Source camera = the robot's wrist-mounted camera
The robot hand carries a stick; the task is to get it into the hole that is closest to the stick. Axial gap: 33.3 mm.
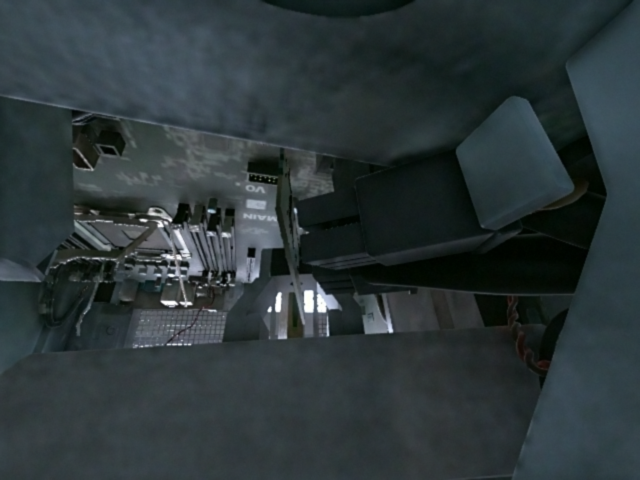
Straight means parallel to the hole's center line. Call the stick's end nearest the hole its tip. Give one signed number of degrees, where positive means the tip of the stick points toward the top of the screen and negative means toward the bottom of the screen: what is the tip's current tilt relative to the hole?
-7.0
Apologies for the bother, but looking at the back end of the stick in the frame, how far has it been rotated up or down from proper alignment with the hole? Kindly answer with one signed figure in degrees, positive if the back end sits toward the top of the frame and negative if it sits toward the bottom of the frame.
+7.0°
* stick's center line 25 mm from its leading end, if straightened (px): (312, 296)
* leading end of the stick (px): (304, 303)
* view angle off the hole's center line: 14.5°
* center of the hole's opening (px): (295, 307)
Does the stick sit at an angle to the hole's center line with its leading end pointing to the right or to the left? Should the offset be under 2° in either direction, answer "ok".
right
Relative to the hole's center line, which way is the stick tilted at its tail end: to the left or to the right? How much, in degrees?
16.2° left
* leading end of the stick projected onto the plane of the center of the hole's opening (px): (295, 311)
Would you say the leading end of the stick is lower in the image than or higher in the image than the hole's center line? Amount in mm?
2.8 mm lower
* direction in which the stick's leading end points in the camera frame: [0.01, 0.53, 0.85]
